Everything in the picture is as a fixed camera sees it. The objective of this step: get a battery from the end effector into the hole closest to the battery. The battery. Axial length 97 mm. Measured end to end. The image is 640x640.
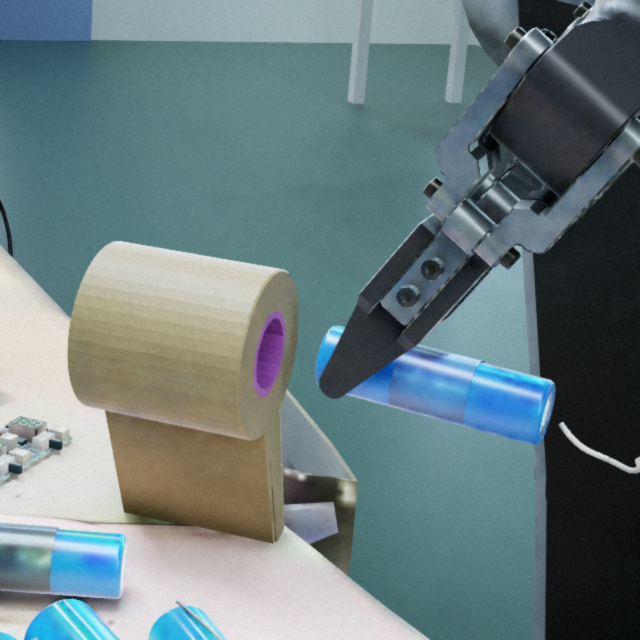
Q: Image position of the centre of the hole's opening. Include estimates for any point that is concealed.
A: (269, 355)
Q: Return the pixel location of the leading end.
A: (326, 355)
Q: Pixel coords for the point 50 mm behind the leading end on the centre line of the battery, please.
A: (497, 400)
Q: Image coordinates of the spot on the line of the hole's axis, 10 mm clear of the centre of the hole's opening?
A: (303, 361)
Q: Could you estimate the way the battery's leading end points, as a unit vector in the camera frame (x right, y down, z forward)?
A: [-0.92, -0.24, 0.30]
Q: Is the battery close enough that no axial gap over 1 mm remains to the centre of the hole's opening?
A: No
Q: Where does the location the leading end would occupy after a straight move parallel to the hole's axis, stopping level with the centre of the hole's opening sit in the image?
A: (271, 345)
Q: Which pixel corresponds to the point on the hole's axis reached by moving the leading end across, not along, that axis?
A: (324, 365)
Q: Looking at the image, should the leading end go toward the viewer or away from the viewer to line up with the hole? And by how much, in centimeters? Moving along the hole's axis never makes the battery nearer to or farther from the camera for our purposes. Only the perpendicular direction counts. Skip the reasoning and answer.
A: 0.0 cm
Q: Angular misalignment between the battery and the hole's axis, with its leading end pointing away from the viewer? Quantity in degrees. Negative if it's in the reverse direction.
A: 1
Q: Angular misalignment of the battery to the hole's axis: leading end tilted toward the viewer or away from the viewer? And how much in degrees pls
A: Away, 1°
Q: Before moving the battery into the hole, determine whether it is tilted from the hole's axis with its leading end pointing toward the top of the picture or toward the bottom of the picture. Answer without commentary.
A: Up
